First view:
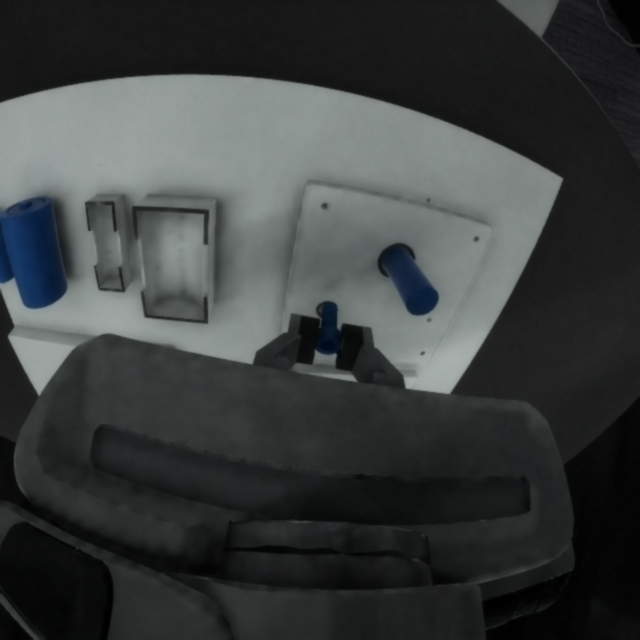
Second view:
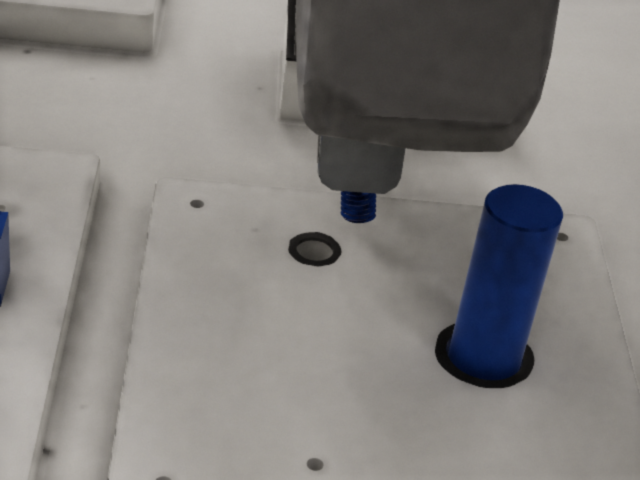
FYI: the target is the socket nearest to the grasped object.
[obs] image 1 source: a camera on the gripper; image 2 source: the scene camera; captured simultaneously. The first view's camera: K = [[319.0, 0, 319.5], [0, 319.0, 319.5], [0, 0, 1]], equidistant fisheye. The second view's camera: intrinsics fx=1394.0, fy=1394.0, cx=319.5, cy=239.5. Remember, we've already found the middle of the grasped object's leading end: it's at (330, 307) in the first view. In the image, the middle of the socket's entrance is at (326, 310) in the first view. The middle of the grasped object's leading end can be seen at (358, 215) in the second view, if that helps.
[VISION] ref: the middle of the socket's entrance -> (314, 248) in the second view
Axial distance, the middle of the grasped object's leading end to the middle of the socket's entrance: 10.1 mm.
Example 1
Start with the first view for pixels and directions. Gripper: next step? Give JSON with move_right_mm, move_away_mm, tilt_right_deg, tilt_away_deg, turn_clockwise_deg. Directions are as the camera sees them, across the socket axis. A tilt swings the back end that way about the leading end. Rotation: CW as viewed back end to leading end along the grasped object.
{"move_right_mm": -2.1, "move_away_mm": 8.9, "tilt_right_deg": 10, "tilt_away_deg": -4, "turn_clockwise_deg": 0}
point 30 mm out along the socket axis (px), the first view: (333, 344)
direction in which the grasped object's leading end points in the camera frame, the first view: [0.06, -0.69, 0.72]
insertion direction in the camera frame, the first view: [-0.10, -0.62, 0.78]
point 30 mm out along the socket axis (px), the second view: (329, 143)
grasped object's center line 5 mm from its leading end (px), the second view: (358, 196)
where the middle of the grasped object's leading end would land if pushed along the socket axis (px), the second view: (352, 248)
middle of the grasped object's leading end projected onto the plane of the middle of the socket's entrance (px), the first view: (327, 297)
